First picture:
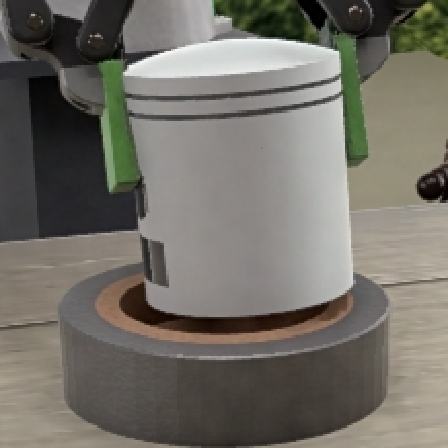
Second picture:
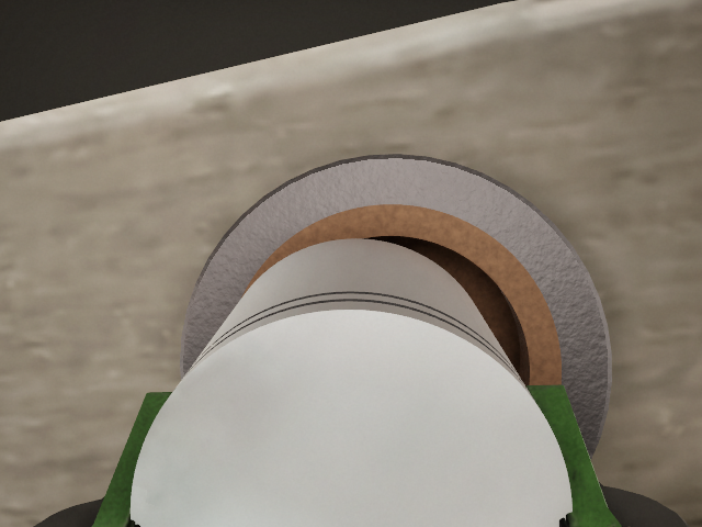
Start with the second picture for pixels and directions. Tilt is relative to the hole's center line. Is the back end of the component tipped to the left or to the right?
right

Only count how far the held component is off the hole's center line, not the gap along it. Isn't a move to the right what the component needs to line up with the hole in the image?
Yes

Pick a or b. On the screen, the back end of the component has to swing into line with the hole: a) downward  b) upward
b
